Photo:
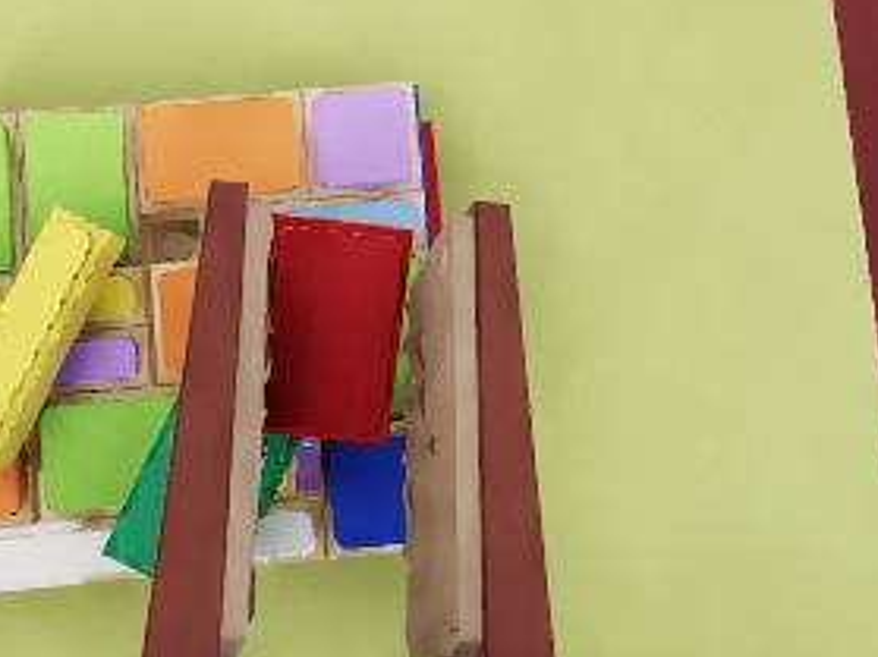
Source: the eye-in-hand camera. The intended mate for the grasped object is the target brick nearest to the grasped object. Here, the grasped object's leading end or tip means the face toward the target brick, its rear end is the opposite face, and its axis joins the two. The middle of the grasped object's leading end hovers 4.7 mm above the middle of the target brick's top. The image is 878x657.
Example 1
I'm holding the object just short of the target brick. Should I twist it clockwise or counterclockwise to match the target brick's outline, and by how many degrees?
Clockwise, 19 degrees.

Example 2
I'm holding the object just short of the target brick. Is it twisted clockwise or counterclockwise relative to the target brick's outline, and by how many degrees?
Counterclockwise, 19 degrees.

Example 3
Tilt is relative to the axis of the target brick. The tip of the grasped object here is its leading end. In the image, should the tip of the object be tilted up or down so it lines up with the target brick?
down

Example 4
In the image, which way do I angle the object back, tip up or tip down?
Tip down

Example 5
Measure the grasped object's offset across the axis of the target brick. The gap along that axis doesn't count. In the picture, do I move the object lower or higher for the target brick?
Move it lower in the picture.

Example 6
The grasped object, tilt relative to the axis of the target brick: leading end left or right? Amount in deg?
Left, 6°

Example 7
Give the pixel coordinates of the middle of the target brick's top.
(217, 460)

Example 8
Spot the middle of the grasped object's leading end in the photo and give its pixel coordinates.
(321, 319)

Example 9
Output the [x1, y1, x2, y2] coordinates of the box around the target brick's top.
[108, 321, 324, 602]

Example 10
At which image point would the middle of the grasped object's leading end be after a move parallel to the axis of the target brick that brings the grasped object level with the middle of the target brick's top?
(322, 320)

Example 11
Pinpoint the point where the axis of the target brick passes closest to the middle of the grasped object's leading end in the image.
(213, 463)
